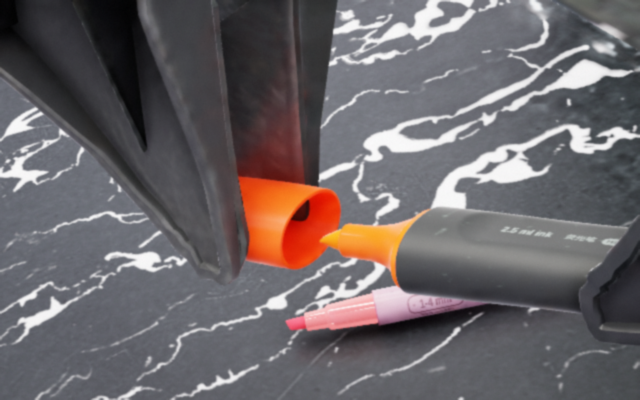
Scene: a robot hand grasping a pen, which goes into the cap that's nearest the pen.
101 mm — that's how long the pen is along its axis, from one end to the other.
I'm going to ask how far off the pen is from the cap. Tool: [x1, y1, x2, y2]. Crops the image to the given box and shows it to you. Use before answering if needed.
[250, 130, 460, 340]
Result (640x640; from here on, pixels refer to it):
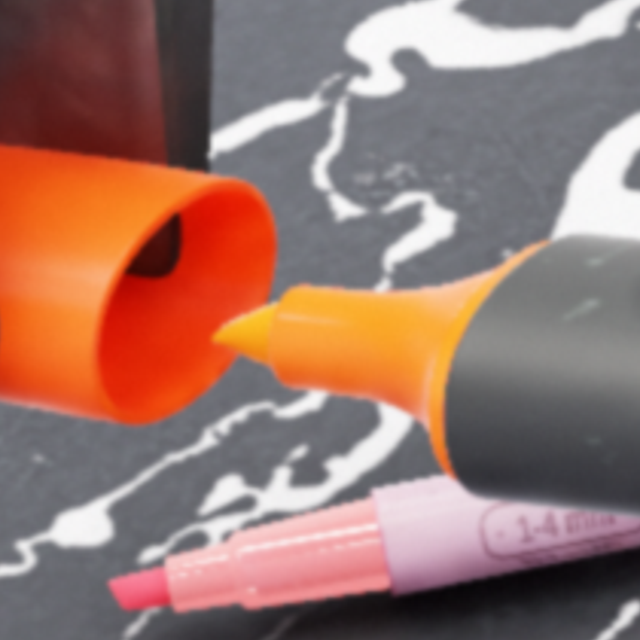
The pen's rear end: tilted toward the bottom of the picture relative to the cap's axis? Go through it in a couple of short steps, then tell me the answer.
Leading end at [223, 328]
30 mm back along its center line: [567, 368]
If it were straight, that would be at [567, 391]
The difference has a component of 22.2 px toward the top of the picture
At about 13.64 px/mm, that's 22.2 / 13.64 = 1.6 mm
Its rear end leans asin(1.6 / 30) = 3° that way, so its leading end points toward the bottom of the picture
Answer: no
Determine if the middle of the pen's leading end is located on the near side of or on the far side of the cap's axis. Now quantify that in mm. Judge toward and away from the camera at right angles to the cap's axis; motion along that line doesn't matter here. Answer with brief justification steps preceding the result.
Leading end at [223, 328], cap at [187, 301]
Gap along the axis ≈ 5.7 mm
Pushed straight in, it lands at [161, 317]
Its miss has a component of 22.3 px to the near side
Scale that way ≈ 6.83 px/mm
Offset = 22.3 / 6.83 = 3.3 mm
Answer: near side, 3.3 mm
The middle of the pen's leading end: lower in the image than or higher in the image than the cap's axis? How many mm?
lower, 1.6 mm
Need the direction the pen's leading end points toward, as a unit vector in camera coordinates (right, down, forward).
[-0.84, -0.09, 0.54]
